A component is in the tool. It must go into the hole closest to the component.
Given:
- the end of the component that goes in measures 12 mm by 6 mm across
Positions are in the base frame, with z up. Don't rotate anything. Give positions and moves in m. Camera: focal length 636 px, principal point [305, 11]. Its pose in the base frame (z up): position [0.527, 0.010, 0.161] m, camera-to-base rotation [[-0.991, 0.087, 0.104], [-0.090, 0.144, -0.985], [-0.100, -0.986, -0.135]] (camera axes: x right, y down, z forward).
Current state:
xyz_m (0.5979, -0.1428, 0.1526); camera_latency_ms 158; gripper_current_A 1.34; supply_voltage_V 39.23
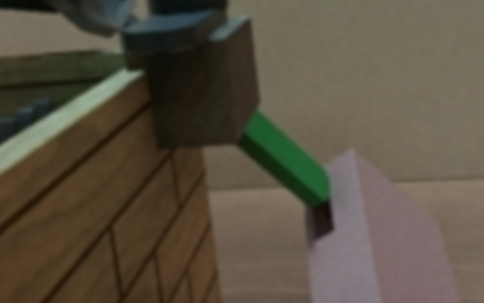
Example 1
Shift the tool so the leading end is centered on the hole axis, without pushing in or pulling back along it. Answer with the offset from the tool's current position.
(0.0025, 0.0039, -0.0041)
